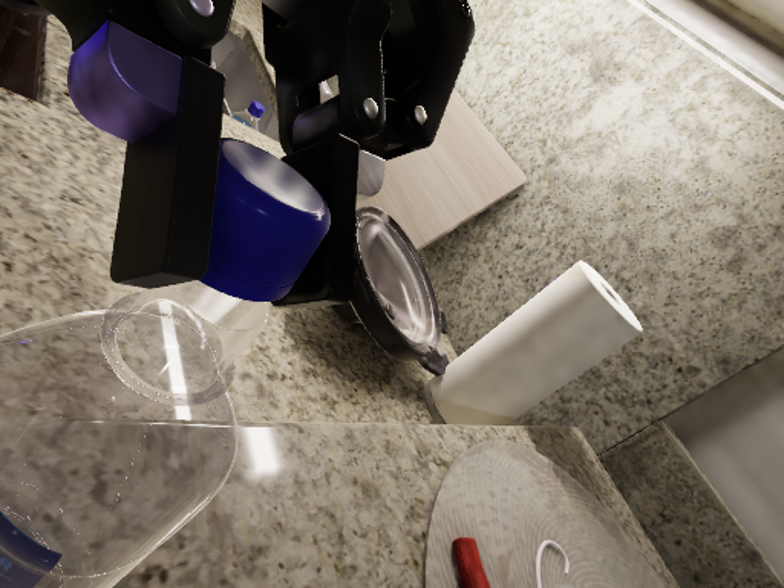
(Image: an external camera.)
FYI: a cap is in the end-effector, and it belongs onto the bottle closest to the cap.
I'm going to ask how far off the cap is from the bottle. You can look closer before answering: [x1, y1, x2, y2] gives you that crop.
[60, 120, 290, 350]
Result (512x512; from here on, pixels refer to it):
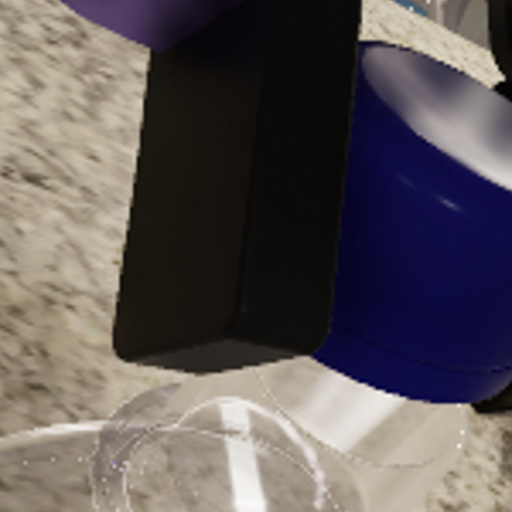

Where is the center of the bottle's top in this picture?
[358, 377]

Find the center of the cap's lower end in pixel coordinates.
[372, 295]

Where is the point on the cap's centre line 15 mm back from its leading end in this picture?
[451, 169]

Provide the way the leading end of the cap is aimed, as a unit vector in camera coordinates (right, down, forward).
[-0.59, 0.72, 0.37]

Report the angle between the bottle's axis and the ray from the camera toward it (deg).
53 deg

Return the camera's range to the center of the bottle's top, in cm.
11.7 cm

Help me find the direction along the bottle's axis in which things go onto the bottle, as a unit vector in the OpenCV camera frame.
[-0.66, 0.62, 0.41]

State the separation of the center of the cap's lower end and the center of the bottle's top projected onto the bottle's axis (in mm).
8.7 mm

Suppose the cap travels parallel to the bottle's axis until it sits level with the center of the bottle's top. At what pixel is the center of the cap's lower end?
[324, 354]

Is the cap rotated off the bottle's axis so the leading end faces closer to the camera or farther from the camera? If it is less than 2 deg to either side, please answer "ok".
closer

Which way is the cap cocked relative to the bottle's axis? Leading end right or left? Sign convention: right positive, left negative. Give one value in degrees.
6

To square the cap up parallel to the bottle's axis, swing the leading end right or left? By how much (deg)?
left, 6 deg

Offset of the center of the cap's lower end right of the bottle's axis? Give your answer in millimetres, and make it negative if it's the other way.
-3.8

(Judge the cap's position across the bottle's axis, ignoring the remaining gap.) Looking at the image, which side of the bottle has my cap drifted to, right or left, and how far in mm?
Left, 3.8 mm
